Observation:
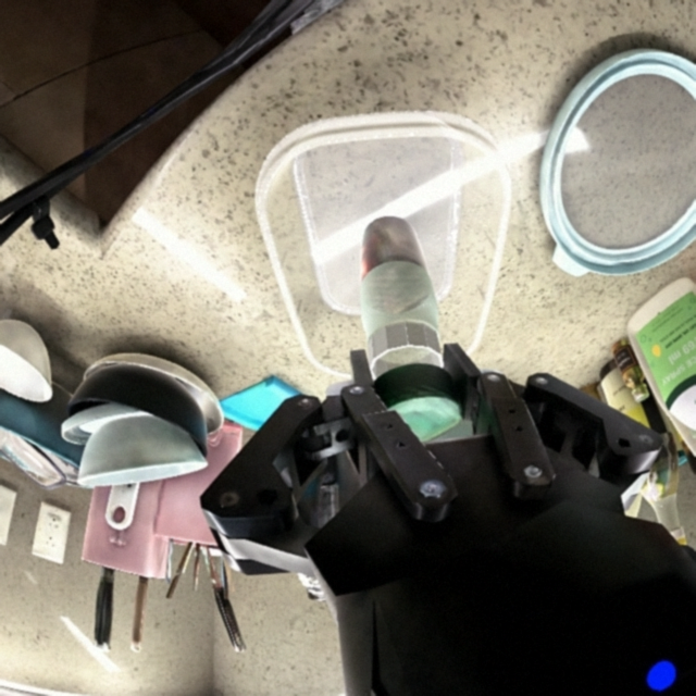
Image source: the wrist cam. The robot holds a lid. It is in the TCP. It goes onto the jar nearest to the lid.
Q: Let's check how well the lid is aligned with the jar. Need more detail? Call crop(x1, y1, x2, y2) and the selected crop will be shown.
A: crop(340, 320, 470, 450)
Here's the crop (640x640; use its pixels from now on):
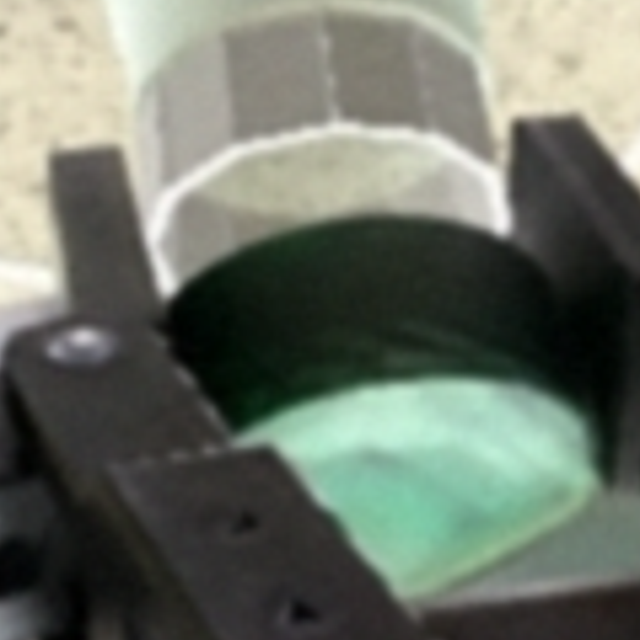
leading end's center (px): [346, 357]
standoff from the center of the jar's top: 13.5 mm
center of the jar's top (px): [328, 236]
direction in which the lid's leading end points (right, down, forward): [-0.07, -0.72, 0.69]
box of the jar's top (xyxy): [146, 124, 509, 331]

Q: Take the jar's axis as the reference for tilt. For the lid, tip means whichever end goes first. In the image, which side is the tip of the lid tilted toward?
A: Left

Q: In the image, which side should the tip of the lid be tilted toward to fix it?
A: Right
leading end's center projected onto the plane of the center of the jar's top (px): [330, 238]

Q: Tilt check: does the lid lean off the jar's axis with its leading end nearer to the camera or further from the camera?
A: further

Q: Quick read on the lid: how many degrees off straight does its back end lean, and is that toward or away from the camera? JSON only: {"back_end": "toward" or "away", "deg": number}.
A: {"back_end": "toward", "deg": 6.0}
